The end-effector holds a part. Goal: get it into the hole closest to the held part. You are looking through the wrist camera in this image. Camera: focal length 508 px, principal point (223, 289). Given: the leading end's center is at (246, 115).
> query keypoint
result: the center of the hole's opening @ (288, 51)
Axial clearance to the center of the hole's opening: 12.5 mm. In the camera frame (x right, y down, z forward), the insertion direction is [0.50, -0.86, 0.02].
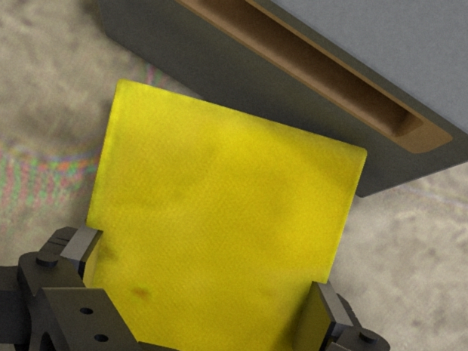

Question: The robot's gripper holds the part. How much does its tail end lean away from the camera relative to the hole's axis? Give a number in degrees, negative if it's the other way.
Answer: 14

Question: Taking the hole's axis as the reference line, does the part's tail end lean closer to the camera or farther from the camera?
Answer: farther

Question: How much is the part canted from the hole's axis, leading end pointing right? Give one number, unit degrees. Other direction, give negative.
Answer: -16

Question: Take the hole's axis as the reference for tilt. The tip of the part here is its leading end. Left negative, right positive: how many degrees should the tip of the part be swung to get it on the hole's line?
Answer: 16°

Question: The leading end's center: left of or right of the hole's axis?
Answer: left

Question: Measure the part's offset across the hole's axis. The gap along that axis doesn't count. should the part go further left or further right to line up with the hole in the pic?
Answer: further right

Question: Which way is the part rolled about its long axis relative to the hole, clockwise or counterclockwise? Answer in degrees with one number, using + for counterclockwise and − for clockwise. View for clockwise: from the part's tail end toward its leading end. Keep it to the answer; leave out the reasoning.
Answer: -4

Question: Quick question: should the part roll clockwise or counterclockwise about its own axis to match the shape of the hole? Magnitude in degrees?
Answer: counterclockwise, 4°

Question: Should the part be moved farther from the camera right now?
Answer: No

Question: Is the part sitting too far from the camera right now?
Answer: Yes

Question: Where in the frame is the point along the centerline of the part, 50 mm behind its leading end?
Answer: (204, 274)

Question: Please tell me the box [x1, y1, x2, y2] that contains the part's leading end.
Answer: [118, 75, 365, 149]

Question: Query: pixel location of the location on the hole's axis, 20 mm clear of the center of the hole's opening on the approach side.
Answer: (249, 118)

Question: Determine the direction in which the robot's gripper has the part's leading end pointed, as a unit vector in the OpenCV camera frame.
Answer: [0.26, -0.93, -0.24]

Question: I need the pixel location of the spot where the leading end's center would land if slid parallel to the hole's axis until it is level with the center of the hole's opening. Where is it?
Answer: (267, 79)

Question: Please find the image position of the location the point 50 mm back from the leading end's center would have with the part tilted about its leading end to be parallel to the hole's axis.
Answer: (161, 261)

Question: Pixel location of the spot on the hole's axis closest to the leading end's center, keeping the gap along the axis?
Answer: (264, 93)
